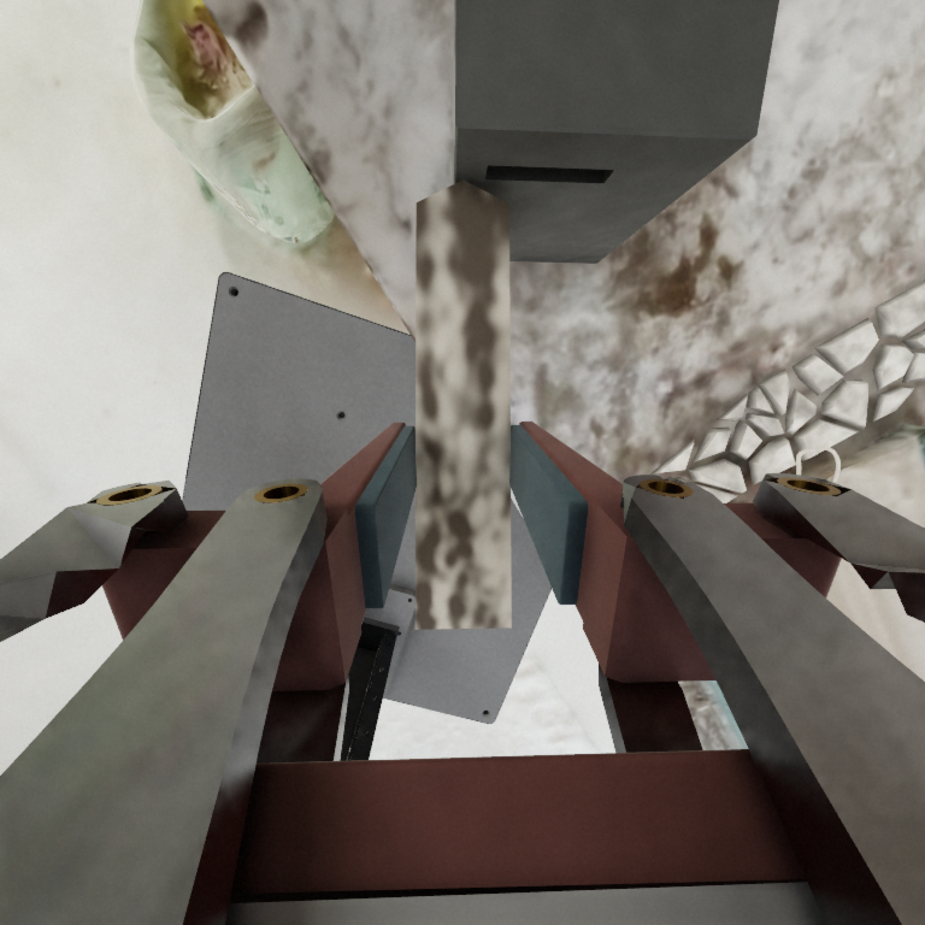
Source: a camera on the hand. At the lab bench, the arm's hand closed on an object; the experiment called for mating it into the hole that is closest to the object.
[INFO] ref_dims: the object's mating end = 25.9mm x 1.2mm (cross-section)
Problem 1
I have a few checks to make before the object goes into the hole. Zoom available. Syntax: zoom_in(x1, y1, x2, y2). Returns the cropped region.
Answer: zoom_in(210, 0, 750, 540)
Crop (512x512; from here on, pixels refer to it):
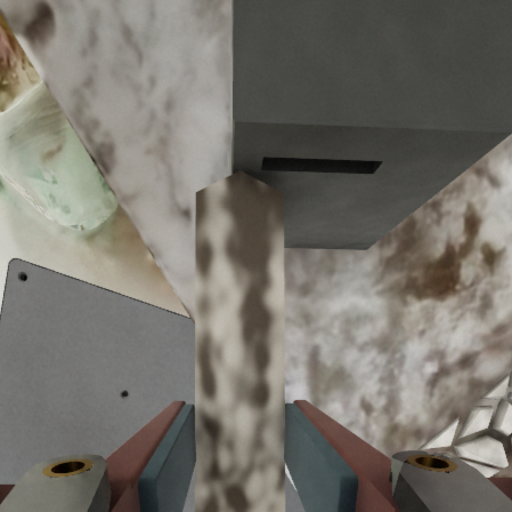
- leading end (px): [239, 171]
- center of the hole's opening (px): [320, 165]
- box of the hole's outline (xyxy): [260, 157, 383, 174]
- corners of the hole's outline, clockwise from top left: [263, 157], [383, 161], [373, 174], [260, 170]
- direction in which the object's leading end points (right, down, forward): [0.00, -0.95, -0.30]
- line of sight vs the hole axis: 64°

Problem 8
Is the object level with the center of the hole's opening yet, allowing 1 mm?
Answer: yes
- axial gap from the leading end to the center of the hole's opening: 0.2 mm
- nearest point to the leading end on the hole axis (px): [320, 166]
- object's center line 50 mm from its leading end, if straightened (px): [238, 362]

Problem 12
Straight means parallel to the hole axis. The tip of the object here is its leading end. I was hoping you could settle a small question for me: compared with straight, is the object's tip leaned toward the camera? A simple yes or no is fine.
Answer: Yes

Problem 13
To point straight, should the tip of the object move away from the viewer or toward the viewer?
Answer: away

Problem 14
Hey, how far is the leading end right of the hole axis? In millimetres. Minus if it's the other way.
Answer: -21.2

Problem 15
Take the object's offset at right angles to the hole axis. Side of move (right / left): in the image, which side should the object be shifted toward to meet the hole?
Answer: Right
